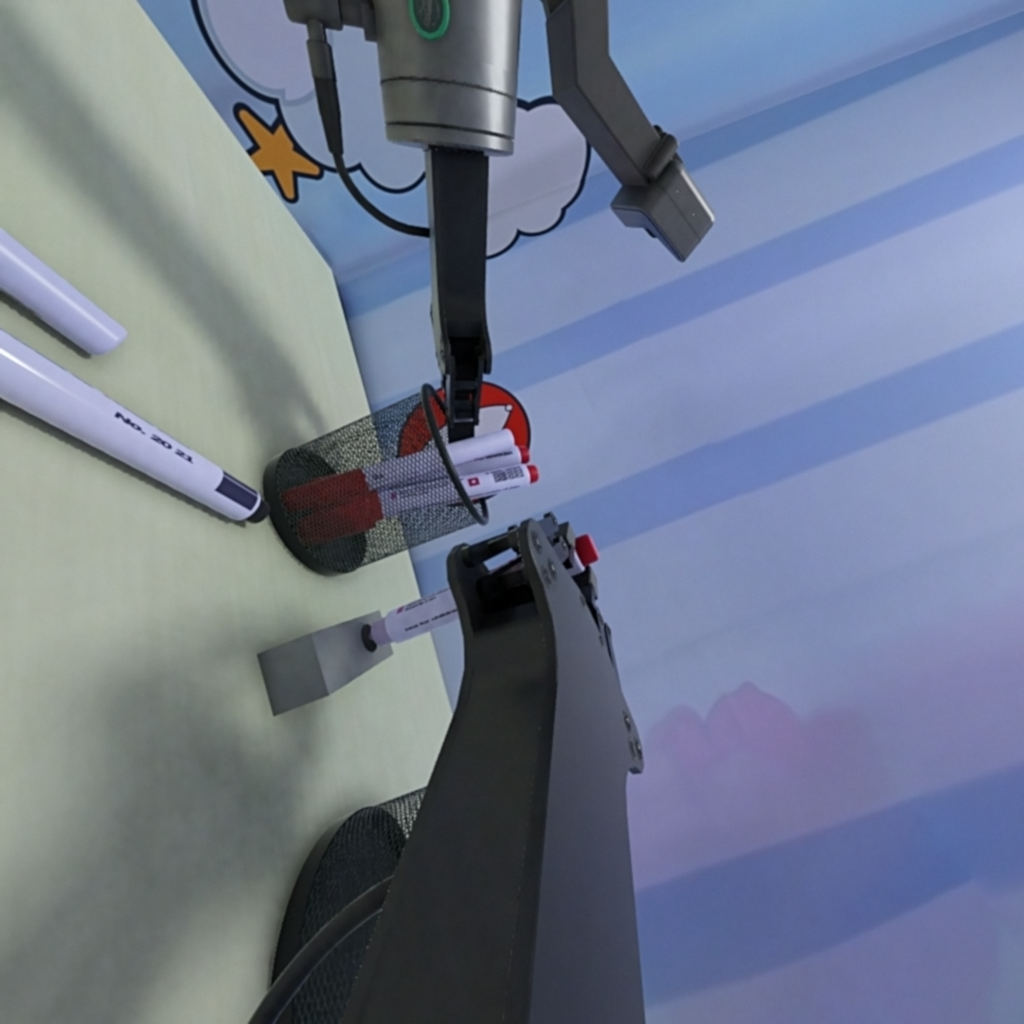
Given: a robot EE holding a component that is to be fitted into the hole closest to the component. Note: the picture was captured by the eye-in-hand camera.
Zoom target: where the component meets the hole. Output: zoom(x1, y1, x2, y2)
zoom(340, 570, 480, 710)
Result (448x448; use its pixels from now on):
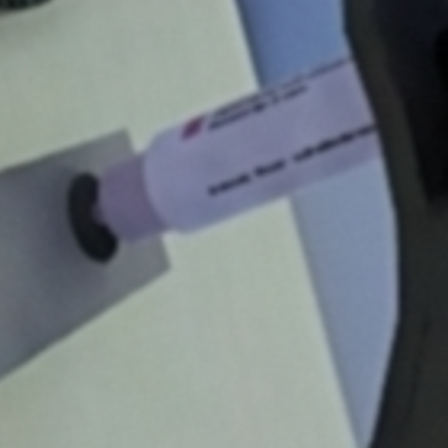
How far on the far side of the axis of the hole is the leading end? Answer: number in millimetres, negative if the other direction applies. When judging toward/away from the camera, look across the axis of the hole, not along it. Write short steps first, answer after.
Leading end at (96, 214), hole at (94, 217)
Gap along the axis ≈ 1.4 mm
Pushed straight in, it lands at (88, 217)
Its miss has a component of 6.1 px nearer to the camera
Scale that way ≈ 3.27 px/mm
Offset = 6.1 / 3.27 = 1.9 mm
So: -1.9
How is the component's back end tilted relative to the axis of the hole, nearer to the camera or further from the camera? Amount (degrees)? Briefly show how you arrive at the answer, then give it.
If it were straight, the component would be seen about 61° from end-on
It's seen about 52° from end-on
Its back end leans 61 - 52 = 9° nearer to the camera, so its leading end points further from the camera
So: 9° nearer
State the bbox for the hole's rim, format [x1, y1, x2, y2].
[67, 171, 120, 263]
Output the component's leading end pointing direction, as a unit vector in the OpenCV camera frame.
[-0.89, 0.40, 0.22]
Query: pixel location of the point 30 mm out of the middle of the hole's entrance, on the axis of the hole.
(260, 153)
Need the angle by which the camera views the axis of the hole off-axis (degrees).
61
